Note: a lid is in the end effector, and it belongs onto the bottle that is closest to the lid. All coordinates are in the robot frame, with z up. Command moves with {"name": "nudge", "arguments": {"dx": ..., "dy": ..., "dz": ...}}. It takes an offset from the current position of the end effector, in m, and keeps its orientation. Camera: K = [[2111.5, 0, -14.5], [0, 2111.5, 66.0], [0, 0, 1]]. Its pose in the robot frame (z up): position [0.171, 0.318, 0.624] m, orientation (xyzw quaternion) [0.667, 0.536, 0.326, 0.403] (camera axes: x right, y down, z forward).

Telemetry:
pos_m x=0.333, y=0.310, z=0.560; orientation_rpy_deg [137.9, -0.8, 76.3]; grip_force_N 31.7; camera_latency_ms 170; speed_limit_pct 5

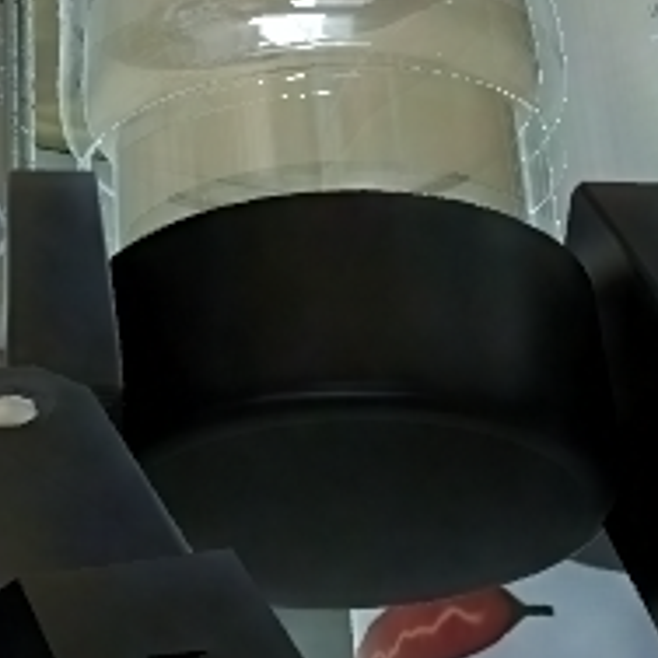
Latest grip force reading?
31.7 N
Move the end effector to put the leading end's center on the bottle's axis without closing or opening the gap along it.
{"name": "nudge", "arguments": {"dx": 0.000, "dy": 0.000, "dz": 0.000}}
